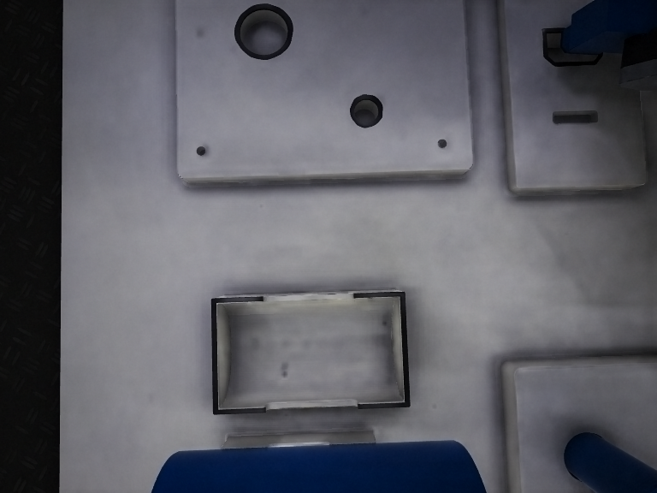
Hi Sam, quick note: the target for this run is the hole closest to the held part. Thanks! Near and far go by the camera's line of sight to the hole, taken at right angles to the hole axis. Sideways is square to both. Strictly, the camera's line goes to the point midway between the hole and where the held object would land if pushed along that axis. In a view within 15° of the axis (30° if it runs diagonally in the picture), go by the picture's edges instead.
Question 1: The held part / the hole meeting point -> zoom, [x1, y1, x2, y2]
[497, 0, 657, 160]
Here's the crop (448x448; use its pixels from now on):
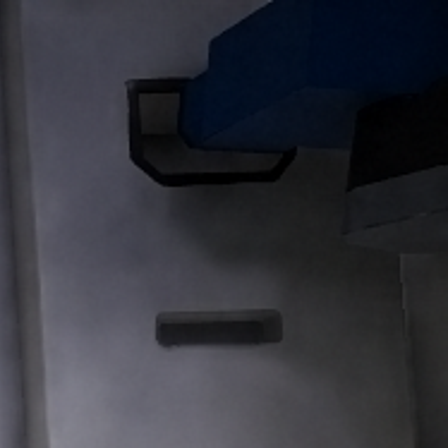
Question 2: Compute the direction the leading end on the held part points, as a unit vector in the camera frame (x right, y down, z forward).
[-0.09, -0.12, 0.99]
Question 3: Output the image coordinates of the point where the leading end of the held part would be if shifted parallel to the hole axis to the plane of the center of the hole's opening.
[216, 139]
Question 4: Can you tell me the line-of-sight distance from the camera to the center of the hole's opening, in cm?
20.3 cm
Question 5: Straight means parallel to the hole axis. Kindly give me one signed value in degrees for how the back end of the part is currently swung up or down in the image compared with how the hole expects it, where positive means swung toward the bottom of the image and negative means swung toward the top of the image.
+11°
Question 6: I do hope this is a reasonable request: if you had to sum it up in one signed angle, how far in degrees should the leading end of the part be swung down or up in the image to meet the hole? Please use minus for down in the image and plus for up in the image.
-11°
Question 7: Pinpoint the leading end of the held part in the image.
[237, 120]
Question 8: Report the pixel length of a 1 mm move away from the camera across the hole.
7.0
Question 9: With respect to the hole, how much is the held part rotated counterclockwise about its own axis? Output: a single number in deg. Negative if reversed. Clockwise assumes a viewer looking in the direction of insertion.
-3
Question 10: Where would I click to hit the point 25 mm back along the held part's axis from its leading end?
[388, 42]
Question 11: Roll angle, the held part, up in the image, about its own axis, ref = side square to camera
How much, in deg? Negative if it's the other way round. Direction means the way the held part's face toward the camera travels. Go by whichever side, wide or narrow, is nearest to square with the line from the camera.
29
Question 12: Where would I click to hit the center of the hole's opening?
[213, 130]
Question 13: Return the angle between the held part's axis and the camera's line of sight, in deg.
38°
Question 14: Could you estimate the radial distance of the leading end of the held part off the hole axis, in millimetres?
1.3 mm
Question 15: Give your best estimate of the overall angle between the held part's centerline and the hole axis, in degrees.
12°
